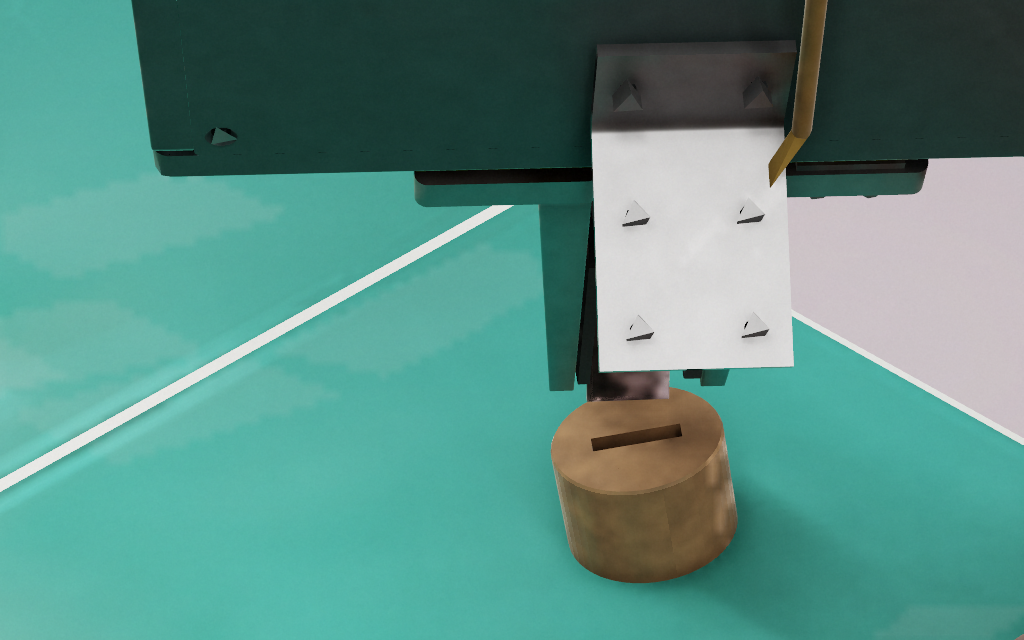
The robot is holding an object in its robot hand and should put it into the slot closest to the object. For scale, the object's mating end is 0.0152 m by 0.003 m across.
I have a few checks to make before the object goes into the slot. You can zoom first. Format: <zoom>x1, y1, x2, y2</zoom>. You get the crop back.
<zoom>530, 330, 720, 520</zoom>
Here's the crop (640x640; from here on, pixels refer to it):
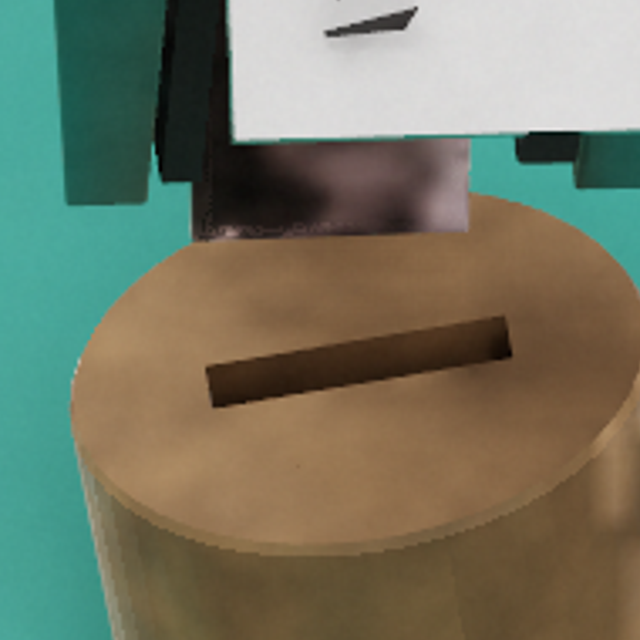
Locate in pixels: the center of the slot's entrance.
(358, 362)
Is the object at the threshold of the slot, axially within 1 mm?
No
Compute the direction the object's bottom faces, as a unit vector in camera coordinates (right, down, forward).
[0.01, 0.89, 0.46]
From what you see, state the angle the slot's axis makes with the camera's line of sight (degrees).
53
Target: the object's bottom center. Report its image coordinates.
(328, 226)
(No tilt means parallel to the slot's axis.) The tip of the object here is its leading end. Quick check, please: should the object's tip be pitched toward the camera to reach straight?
No
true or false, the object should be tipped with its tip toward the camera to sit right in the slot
false
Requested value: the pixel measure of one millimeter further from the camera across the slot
11.5
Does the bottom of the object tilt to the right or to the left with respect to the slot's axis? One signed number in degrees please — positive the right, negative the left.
-9
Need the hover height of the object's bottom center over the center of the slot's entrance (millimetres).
5.2
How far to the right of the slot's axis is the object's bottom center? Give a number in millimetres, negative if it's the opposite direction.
-0.3
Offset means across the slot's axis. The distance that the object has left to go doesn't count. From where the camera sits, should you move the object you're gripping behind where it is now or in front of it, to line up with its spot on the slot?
In front
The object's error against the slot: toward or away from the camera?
Away
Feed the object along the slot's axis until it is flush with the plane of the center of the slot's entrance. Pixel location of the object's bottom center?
(342, 304)
